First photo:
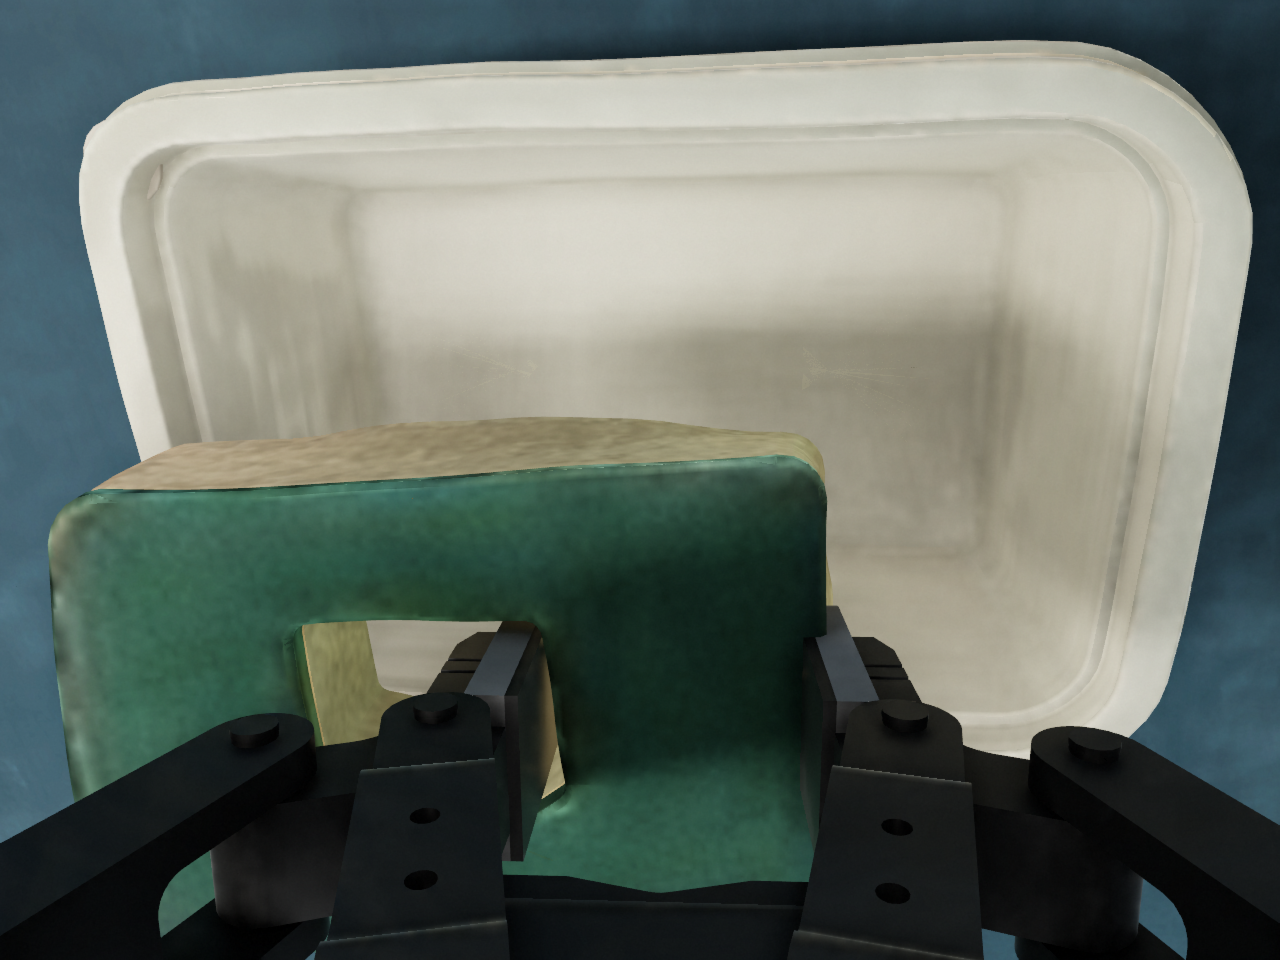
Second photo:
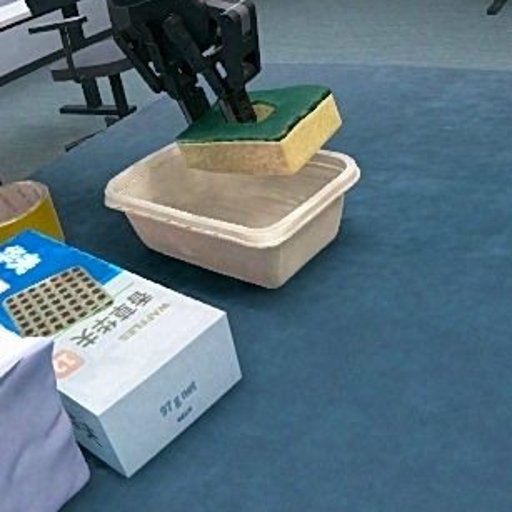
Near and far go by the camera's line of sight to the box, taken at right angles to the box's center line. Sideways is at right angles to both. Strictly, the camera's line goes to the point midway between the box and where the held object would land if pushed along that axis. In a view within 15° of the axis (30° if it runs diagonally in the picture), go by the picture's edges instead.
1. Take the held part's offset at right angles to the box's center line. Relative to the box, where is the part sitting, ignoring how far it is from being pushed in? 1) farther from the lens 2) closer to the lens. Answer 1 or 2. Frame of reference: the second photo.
1

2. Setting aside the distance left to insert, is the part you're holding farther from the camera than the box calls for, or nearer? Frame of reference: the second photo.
Farther

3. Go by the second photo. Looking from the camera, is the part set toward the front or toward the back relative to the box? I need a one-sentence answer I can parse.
It is set toward the back.

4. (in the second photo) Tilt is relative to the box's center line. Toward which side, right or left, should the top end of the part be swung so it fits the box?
right

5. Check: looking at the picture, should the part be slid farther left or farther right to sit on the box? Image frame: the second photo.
Farther left

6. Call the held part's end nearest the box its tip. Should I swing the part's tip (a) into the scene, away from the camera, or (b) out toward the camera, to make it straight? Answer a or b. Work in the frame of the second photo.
b

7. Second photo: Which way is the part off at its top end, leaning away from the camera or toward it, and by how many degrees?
Toward the camera, 4°
